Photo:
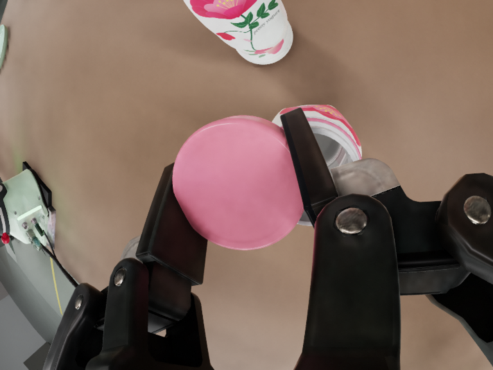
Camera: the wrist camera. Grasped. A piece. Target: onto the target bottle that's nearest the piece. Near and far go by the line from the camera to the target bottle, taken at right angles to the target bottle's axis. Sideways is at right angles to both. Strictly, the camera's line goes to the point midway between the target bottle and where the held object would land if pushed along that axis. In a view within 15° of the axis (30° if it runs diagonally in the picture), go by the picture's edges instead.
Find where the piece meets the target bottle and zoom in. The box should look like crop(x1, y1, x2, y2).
crop(140, 20, 440, 320)
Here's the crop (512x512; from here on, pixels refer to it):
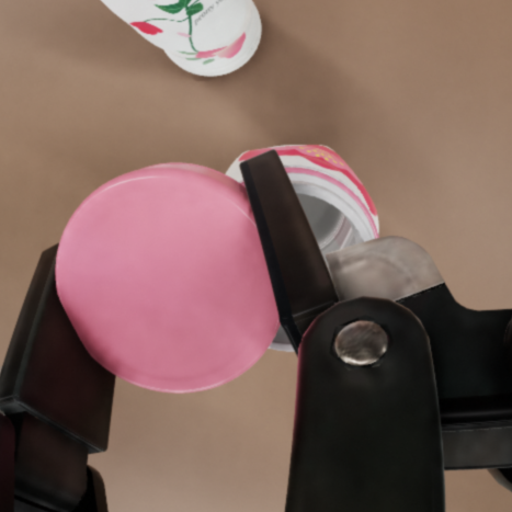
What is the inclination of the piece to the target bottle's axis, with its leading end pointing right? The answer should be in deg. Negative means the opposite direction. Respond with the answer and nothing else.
-5
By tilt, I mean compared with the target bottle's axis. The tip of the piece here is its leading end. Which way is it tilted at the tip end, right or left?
left
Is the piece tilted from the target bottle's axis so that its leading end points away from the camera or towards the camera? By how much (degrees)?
1° towards
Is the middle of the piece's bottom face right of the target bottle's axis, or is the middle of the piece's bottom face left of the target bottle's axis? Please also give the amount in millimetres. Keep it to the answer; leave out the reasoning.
19.2 mm left
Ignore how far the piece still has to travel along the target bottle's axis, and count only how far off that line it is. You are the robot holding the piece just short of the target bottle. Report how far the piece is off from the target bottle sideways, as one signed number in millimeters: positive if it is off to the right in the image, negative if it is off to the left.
-19.2 mm
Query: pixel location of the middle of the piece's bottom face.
[177, 271]
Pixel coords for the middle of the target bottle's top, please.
[291, 272]
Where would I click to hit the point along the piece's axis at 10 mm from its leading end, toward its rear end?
[164, 289]
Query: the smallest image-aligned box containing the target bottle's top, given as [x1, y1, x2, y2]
[205, 182, 378, 353]
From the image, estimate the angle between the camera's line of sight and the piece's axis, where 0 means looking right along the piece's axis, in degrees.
21
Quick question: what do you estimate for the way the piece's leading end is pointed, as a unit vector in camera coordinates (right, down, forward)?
[0.20, -0.32, 0.93]
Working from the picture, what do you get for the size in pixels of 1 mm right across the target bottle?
5.1
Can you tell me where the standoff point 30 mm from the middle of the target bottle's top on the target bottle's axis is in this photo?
[289, 333]
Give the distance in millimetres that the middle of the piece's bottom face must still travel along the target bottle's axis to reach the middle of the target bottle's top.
Can't tell exactly from nearly end-on: about 2 to 13 mm. A look from the side would settle it.
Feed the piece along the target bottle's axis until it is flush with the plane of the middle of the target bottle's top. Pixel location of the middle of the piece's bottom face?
[186, 263]
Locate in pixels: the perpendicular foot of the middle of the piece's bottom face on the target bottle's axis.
[291, 281]
